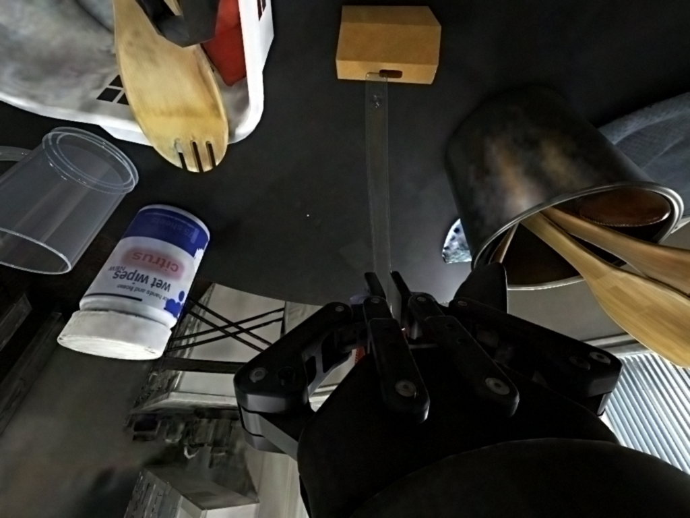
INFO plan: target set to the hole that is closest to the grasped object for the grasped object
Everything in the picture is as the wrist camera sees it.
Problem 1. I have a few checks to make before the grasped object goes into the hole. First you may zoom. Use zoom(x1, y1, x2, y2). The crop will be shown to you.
zoom(300, 40, 410, 150)
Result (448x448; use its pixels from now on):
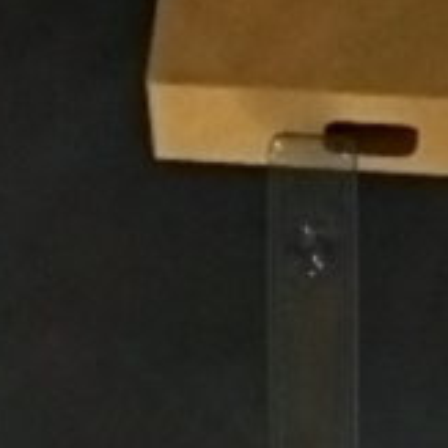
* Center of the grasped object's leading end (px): (312, 142)
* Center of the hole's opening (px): (370, 139)
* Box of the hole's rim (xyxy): [322, 121, 418, 157]
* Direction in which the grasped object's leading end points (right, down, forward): [-0.01, -0.99, 0.10]
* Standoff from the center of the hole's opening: 1.5 mm
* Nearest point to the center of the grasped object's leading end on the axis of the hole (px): (369, 147)
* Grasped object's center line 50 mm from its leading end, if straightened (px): (282, 398)
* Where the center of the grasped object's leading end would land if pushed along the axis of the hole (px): (313, 135)
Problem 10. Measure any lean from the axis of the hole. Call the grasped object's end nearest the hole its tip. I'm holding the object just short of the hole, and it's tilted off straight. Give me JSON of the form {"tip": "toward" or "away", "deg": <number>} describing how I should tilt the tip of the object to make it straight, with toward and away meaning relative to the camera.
{"tip": "away", "deg": 3}
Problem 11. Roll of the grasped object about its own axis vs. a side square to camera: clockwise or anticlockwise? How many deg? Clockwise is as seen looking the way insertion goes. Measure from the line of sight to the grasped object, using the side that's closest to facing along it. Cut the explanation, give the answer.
Clockwise, 12°
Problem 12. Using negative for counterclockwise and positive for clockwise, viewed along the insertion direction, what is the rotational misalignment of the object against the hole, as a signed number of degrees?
+7°
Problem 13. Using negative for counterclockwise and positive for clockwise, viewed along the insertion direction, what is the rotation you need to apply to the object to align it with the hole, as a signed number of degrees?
-7°
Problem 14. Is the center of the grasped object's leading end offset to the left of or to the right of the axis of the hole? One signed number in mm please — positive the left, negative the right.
10.2
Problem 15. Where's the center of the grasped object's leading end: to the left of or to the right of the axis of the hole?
Left
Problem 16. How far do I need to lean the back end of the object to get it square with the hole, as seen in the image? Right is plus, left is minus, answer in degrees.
-7°
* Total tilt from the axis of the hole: 8°
